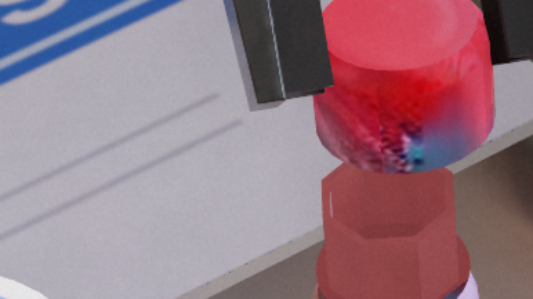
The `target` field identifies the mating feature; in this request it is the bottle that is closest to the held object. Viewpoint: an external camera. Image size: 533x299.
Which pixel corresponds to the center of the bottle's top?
(387, 195)
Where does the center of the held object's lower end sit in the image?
(405, 119)
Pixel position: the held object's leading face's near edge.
(409, 176)
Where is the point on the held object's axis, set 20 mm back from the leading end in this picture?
(397, 19)
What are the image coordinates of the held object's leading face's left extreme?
(315, 126)
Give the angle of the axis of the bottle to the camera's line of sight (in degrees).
44 degrees
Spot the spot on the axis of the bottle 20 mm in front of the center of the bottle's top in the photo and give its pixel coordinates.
(381, 111)
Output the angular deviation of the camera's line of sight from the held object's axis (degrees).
52 degrees
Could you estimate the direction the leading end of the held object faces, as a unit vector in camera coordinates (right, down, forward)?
[0.12, 0.78, 0.61]
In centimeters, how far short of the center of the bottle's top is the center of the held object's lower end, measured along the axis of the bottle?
2.1 cm
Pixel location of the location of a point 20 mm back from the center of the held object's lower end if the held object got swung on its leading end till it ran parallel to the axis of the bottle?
(399, 29)
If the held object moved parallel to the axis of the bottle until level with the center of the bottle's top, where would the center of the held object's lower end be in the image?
(410, 208)
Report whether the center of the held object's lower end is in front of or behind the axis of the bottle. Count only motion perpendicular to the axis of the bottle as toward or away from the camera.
In front
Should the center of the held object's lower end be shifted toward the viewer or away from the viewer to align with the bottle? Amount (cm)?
Away, 0.3 cm
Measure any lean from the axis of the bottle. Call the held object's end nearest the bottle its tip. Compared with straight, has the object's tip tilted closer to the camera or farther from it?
Closer to the camera.
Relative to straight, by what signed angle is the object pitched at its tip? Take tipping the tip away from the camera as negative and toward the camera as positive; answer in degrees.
+7°
